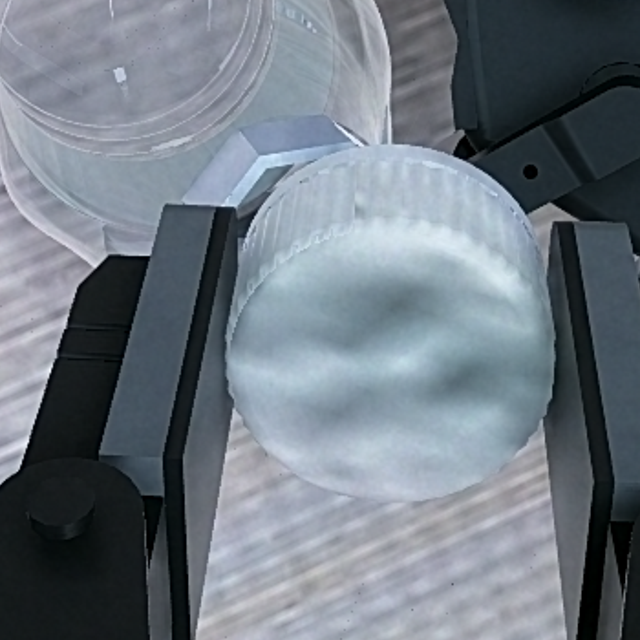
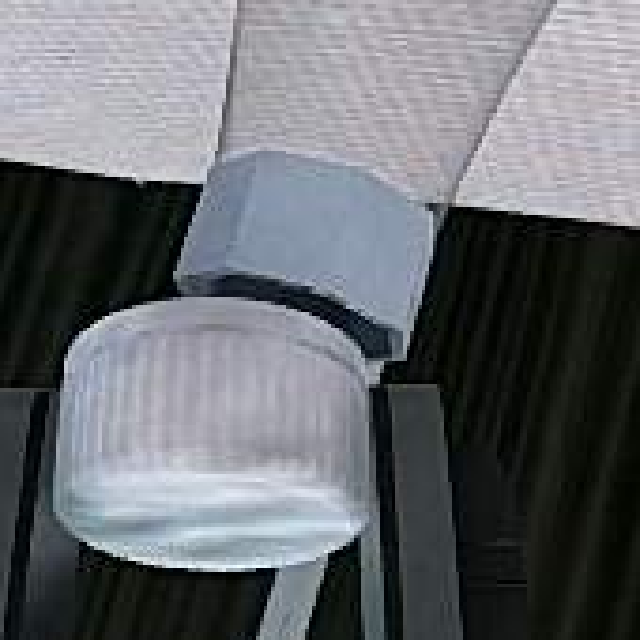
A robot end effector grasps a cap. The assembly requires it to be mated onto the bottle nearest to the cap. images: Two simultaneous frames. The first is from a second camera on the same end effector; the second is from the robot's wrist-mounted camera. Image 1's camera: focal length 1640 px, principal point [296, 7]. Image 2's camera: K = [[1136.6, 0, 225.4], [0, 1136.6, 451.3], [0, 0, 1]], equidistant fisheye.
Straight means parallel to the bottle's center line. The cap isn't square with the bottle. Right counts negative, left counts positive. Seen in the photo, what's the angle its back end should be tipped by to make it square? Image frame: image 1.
-16.2°
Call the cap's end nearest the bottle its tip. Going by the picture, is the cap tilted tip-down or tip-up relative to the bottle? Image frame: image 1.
tip-up
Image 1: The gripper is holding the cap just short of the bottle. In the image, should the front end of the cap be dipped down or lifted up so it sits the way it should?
down
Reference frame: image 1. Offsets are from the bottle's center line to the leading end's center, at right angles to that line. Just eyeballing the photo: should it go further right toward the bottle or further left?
It should go further left.
